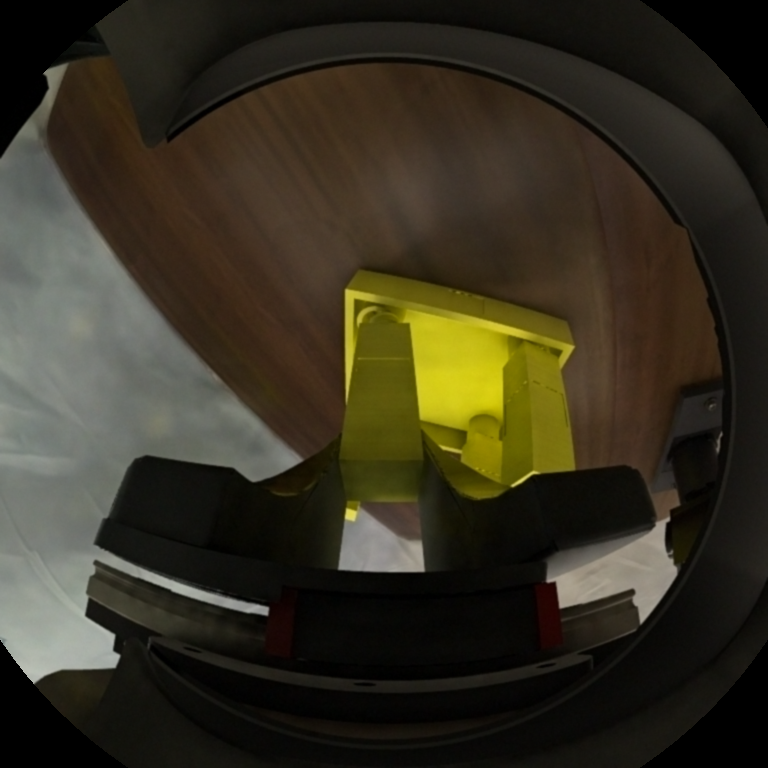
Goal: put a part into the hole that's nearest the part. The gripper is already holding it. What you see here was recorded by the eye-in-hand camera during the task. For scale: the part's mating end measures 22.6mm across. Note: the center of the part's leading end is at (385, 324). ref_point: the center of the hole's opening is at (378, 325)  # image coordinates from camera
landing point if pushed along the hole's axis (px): (387, 319)
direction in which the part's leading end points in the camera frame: [0.01, -0.63, 0.77]

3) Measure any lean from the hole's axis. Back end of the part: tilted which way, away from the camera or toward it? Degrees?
Toward the camera, 12°

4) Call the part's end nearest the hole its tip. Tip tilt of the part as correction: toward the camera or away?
As correction, the tip should be tilted 12° toward the camera.

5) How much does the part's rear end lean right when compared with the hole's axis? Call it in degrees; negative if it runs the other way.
+10

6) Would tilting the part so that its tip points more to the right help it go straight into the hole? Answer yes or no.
yes
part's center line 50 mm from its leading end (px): (384, 367)
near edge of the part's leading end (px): (390, 311)

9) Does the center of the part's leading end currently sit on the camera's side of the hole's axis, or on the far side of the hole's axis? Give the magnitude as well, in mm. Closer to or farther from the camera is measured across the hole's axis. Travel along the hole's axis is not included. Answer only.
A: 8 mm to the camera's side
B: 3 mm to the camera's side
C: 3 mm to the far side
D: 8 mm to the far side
A

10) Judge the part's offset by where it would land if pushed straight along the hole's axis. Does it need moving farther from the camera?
Yes.
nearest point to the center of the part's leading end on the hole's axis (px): (376, 329)

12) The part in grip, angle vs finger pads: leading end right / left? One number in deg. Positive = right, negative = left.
0
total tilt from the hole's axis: 16°
